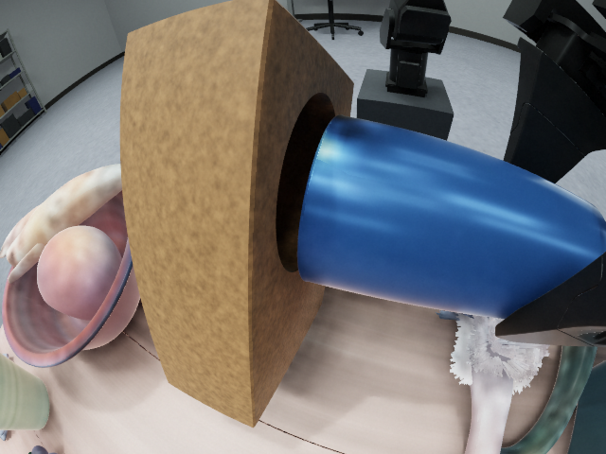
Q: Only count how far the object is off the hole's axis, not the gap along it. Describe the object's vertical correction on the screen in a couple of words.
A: Move it up
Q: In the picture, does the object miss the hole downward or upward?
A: It misses downward in the picture.
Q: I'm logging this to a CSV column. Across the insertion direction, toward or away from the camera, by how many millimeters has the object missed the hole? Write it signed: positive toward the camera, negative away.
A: -5.4
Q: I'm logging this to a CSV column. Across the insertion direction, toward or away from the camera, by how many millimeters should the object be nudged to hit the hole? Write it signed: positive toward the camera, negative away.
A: 5.4
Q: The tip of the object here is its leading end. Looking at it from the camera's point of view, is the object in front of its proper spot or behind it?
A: behind
